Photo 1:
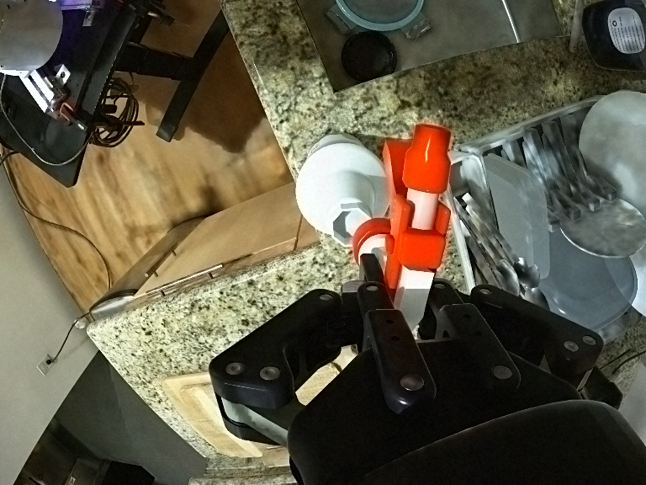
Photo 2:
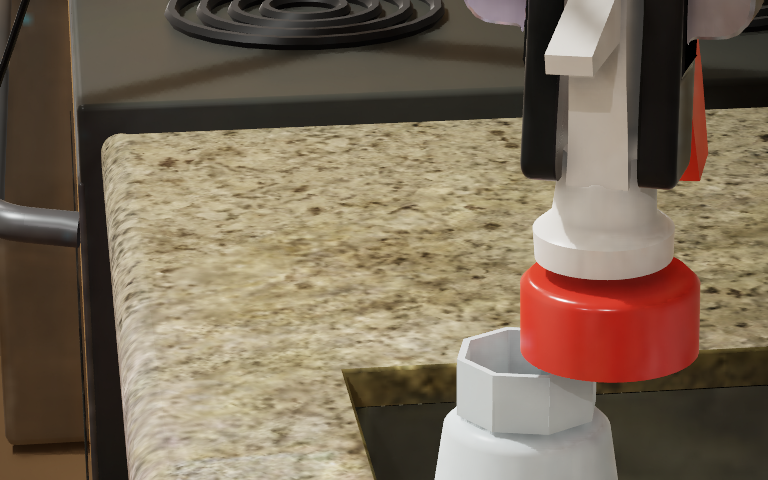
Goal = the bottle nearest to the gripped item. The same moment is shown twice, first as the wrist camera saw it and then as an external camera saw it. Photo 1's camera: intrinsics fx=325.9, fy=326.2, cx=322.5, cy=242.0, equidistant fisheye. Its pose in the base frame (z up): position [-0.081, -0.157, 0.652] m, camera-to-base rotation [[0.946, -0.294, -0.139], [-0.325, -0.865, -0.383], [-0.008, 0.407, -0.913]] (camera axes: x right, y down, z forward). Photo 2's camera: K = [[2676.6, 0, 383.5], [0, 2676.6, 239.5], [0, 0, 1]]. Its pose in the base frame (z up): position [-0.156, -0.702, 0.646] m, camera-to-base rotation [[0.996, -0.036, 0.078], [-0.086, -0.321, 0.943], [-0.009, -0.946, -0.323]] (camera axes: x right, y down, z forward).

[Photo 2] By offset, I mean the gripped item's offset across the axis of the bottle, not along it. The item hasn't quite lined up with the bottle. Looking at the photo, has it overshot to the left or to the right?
It has overshot to the right.
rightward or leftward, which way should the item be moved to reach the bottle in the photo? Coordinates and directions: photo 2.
leftward
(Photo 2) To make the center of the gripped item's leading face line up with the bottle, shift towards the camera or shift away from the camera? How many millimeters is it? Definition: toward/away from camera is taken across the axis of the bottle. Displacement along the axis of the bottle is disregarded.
10.4 mm away
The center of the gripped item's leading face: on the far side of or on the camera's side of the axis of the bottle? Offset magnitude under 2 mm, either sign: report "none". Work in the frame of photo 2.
camera's side
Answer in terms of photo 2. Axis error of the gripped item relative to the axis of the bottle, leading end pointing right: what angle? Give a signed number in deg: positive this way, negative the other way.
1
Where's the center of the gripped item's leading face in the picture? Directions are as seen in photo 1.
(378,242)
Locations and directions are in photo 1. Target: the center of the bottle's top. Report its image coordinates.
(351,227)
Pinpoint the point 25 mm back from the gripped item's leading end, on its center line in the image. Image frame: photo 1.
(384,261)
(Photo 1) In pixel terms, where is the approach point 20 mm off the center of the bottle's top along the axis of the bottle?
(353,240)
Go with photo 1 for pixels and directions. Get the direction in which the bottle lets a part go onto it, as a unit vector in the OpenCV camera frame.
[0.01, -0.41, 0.91]
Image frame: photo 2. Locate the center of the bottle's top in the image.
(527,351)
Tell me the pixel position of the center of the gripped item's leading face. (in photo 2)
(609,348)
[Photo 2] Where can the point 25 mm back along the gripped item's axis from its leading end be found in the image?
(610,220)
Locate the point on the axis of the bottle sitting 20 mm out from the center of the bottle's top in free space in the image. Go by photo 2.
(528,252)
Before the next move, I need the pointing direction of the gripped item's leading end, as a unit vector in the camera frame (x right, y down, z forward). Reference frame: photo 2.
[0.02, 0.94, 0.34]
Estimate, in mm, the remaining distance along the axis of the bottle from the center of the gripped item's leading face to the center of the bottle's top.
5.1 mm
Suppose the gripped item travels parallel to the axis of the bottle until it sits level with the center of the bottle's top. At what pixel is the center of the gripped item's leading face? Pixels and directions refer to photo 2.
(608,373)
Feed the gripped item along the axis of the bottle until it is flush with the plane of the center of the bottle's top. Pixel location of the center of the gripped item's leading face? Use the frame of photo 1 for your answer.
(377,239)
